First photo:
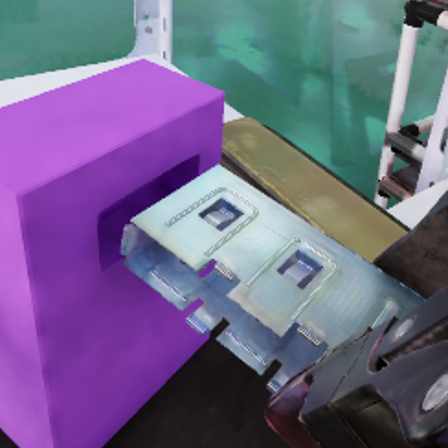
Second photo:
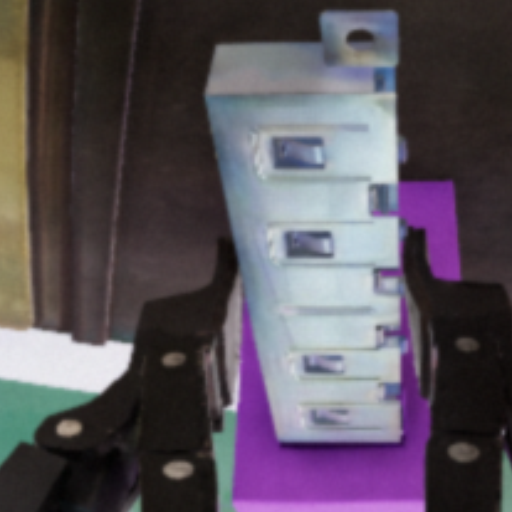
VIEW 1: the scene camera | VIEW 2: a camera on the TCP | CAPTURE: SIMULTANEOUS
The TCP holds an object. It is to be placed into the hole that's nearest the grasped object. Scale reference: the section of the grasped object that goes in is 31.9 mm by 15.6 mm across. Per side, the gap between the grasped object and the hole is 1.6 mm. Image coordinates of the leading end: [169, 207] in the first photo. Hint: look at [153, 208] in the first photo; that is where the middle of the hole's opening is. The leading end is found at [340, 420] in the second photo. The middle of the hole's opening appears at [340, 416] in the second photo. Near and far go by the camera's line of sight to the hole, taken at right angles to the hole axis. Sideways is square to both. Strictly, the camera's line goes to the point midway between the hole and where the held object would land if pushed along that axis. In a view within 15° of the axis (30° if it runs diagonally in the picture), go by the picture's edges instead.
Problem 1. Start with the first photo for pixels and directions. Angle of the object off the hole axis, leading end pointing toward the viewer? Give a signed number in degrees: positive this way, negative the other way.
8

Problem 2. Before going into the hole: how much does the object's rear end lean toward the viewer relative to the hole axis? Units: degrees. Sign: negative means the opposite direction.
-8

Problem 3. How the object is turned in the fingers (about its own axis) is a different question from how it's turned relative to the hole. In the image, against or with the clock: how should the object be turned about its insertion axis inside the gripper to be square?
against the clock

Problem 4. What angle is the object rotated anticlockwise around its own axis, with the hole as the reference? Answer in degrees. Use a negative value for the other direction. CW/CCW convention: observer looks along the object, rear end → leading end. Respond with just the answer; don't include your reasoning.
-1

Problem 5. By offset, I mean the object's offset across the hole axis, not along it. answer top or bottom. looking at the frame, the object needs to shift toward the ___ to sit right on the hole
bottom

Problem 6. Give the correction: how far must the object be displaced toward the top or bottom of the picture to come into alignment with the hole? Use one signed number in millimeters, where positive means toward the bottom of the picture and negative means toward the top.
+2.1 mm

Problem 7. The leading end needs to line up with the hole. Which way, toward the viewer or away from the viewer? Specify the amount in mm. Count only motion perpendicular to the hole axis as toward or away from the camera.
away, 2.9 mm

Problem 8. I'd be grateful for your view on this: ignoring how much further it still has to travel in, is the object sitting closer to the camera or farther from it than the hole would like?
closer
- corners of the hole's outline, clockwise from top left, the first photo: [96, 212], [199, 151], [197, 204], [100, 273]
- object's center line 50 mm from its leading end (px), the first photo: [331, 333]
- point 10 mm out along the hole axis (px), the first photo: [181, 224]
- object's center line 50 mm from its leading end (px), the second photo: [331, 299]
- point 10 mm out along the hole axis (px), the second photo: [338, 402]
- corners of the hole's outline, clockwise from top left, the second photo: [276, 384], [405, 382], [406, 448], [273, 449]
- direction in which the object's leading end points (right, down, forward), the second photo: [0.05, 0.74, 0.68]
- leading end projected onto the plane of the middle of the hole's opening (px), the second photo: [341, 428]
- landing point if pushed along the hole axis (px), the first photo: [152, 198]
